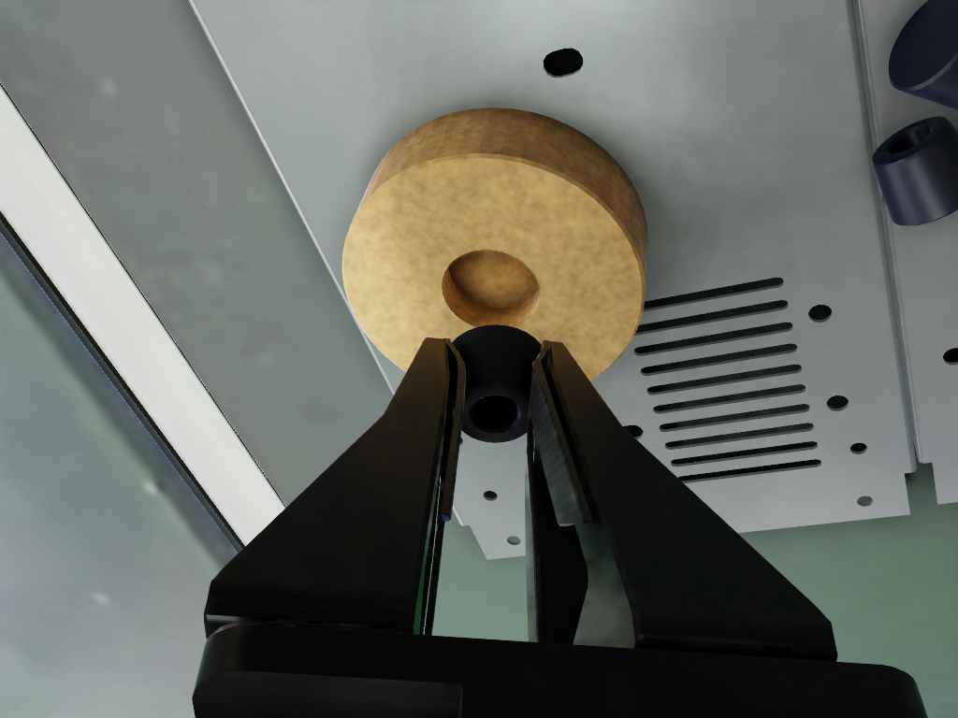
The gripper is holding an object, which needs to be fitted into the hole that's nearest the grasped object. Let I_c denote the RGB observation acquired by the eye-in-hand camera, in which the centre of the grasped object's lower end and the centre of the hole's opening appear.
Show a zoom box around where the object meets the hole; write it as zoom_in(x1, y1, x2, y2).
zoom_in(360, 210, 680, 530)
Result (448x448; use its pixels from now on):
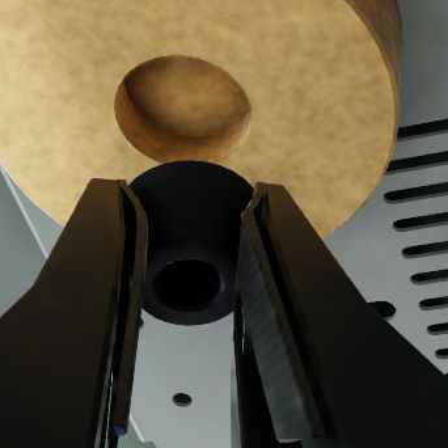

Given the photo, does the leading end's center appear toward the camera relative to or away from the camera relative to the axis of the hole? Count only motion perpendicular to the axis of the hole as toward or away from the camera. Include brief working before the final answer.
Leading end at (190, 215), hole at (182, 113)
Gap along the axis ≈ 27.6 mm
Pushed straight in, it lands at (217, 87)
Its miss has a component of 32.8 px toward the camera
Scale that way ≈ 5.77 px/mm
Offset = 32.8 / 5.77 = 5.7 mm
=> Toward

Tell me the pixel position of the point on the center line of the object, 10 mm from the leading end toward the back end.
(188, 270)

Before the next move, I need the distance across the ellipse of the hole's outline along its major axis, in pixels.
139

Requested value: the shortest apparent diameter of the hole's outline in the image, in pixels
110

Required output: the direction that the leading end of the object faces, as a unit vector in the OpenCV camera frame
[0.03, -0.65, 0.76]

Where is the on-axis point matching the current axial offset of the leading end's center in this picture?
(151, 241)
